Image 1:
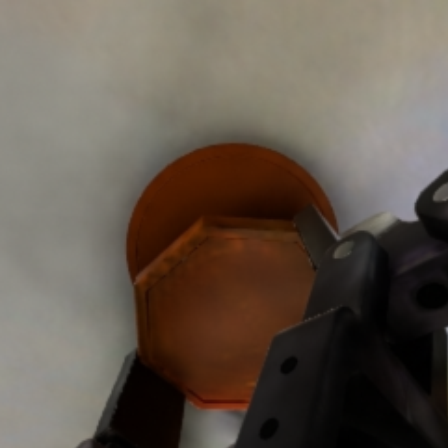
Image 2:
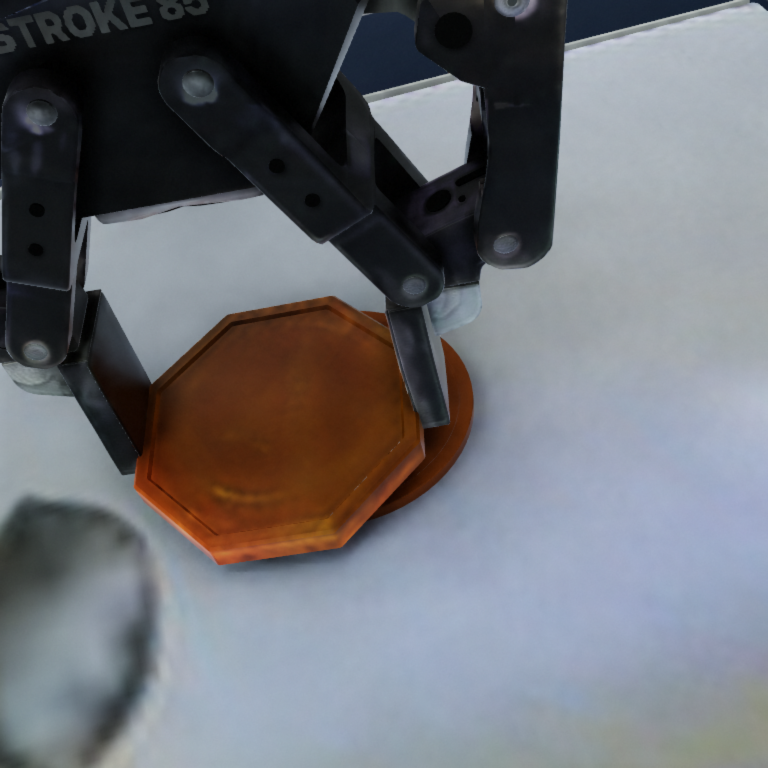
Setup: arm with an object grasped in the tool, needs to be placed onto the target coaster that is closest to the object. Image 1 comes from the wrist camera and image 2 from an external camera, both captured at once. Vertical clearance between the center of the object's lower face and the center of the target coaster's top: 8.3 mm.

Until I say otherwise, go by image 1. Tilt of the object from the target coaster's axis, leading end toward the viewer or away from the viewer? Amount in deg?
toward, 7°

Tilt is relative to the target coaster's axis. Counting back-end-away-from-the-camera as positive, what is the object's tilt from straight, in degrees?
7 degrees

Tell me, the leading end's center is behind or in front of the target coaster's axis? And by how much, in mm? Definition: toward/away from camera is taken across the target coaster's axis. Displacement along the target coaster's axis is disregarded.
behind, 17 mm

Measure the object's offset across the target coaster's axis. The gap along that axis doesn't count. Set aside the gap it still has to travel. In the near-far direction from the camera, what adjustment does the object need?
Move it nearer the camera.
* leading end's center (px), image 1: (243, 317)
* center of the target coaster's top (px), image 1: (234, 257)
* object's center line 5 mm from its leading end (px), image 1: (244, 326)
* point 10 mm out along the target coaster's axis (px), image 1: (235, 267)
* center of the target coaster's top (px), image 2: (332, 405)
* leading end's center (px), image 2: (284, 431)
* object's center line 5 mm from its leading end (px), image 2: (278, 418)
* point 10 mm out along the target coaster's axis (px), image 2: (325, 376)
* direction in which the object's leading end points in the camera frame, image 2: [0.20, 0.60, 0.78]
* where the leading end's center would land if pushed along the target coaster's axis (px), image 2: (291, 455)
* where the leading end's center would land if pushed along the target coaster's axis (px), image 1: (241, 307)
